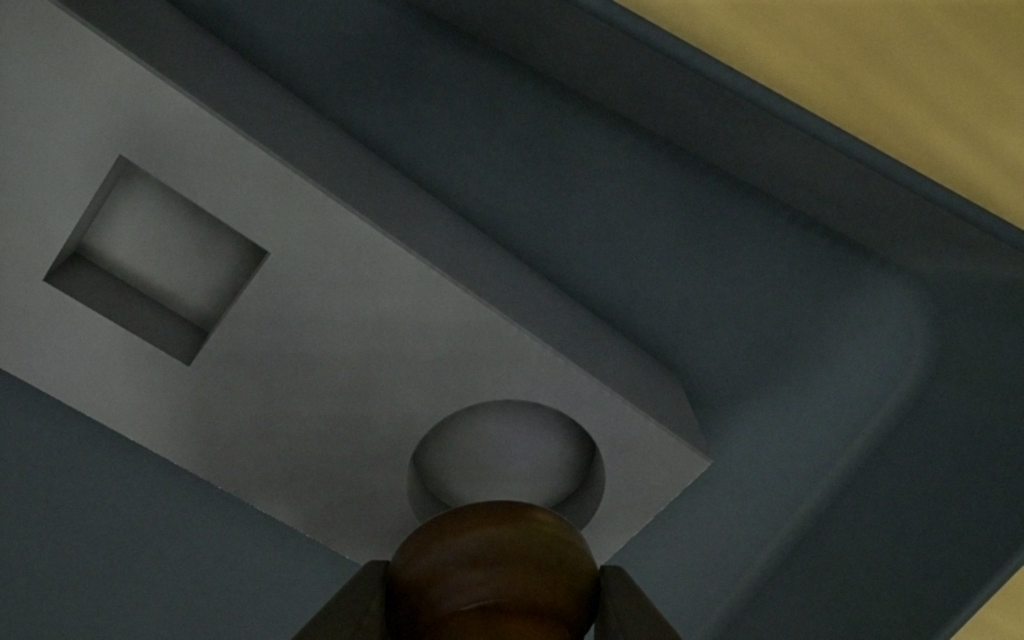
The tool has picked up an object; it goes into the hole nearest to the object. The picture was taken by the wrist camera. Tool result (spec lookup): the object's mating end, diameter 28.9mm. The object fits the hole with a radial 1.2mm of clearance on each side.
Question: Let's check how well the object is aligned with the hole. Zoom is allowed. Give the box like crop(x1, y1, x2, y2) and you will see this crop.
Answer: crop(280, 160, 760, 640)
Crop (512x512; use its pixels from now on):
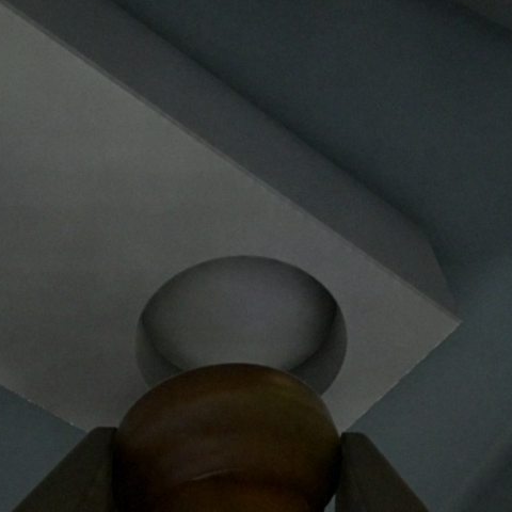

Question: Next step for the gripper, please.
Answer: Tilt the object's rear end 4° left and 7° to the near side, pivoting on its leading end. Shift the object 2.9 mm right. Then push it straight in.

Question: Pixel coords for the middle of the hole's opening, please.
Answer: [241, 345]

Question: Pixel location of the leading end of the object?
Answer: [223, 438]

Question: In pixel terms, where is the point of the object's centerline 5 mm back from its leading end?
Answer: [227, 470]

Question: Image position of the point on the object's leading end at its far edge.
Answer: [226, 508]

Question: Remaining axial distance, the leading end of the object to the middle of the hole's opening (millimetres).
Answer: 18.8 mm

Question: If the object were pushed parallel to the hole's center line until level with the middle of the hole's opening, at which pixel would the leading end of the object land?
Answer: [221, 346]
